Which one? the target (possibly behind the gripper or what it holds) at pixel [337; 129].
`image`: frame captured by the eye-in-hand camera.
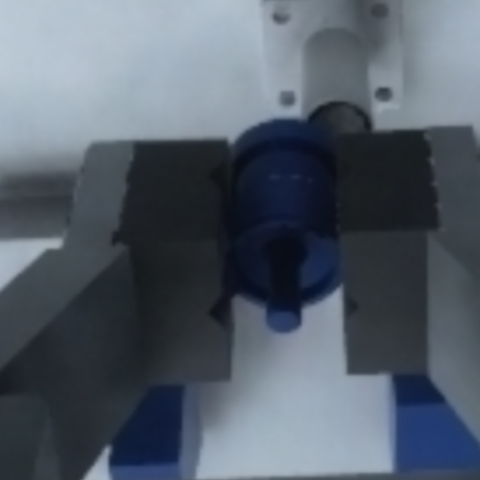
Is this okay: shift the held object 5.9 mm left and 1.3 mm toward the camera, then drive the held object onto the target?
No. That move goes the wrong way. Move the held object 5.9 mm right and 1.3 mm toward the camera. Then push it straight on.
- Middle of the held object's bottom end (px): (286, 165)
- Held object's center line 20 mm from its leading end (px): (284, 308)
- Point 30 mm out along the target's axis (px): (349, 337)
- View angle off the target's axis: 37.2°
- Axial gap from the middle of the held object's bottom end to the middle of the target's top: 4.5 mm
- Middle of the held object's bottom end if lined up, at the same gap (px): (339, 154)
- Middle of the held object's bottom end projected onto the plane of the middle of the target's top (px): (286, 139)
